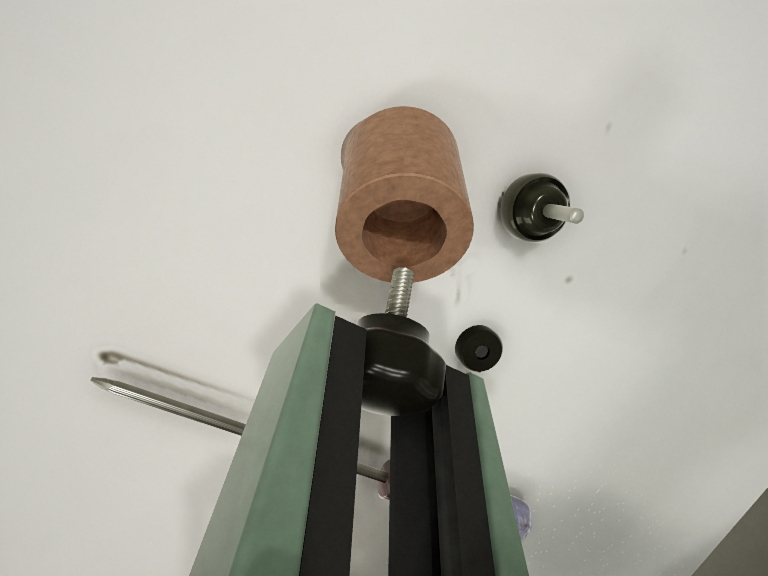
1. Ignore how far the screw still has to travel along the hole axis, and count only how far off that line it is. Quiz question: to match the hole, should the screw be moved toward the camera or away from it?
Toward it
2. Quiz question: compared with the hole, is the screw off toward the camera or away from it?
Away from it
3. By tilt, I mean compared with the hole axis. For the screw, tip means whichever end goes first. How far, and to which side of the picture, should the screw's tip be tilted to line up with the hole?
10° to the left
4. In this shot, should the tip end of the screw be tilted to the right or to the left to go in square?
It should be tilted to the left.
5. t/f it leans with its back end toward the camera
false
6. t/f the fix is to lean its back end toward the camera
true
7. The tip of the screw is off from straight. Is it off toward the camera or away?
toward
